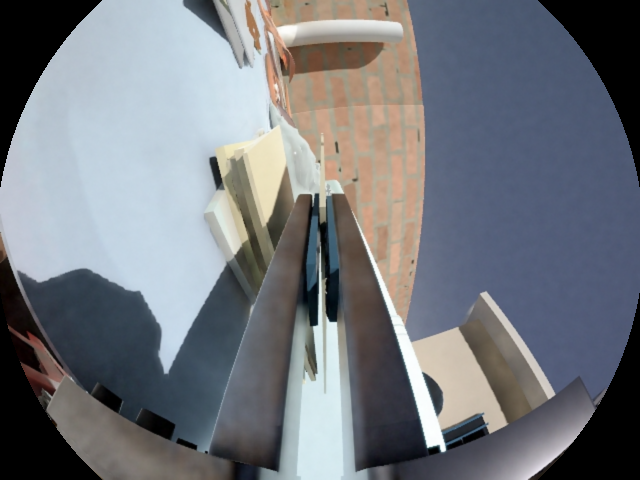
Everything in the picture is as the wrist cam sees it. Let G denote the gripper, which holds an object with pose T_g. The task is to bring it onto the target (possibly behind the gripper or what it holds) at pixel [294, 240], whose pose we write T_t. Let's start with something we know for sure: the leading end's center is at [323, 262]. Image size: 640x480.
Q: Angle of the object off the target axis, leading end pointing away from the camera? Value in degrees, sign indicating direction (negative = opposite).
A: 1
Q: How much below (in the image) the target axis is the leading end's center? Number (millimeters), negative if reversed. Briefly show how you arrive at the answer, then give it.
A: Leading end at [323, 262], target at [294, 240]
Gap along the axis ≈ 21.7 mm
Pushed straight on, it lands at [298, 266]
Its miss has a component of 26.4 px down in the image
Scale that way ≈ 1.14 px/mm
Offset = 26.4 / 1.14 = 23.2 mm
Answer: 23.2
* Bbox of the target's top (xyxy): [246, 124, 318, 374]
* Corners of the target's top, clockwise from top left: [246, 151], [279, 124], [307, 263], [318, 374]
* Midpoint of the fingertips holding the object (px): [322, 215]
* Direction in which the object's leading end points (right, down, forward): [-1.00, 0.01, 0.02]
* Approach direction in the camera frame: [-0.99, 0.16, -0.01]
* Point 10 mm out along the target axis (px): [305, 239]
